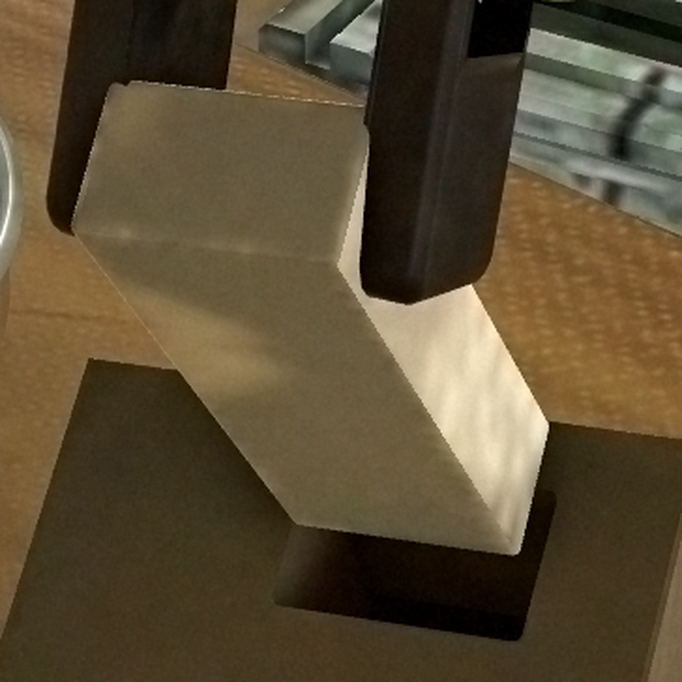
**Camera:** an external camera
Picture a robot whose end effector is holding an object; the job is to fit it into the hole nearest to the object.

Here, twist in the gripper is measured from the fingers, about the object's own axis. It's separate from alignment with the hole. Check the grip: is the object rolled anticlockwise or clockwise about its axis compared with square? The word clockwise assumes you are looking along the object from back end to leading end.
anticlockwise
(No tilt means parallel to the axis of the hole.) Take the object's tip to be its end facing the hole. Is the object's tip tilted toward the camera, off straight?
No.
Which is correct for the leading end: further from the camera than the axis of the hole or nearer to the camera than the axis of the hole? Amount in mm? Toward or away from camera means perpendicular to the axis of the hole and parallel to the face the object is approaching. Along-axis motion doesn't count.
further, 5.6 mm
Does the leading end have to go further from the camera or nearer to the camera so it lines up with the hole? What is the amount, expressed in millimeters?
nearer, 5.6 mm
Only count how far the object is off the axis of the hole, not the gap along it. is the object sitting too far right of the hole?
yes
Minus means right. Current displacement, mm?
-3.6 mm
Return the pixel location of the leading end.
[422, 474]
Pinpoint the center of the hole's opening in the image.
[414, 548]
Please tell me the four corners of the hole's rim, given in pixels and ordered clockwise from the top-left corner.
[311, 456], [559, 491], [520, 642], [269, 604]
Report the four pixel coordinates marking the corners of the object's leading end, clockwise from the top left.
[325, 393], [551, 423], [521, 558], [293, 526]
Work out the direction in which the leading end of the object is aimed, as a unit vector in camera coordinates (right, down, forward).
[0.23, 0.33, 0.91]
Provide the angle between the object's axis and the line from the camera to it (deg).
24°
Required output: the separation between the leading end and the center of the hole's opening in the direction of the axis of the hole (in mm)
3.5 mm
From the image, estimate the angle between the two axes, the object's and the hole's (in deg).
7°
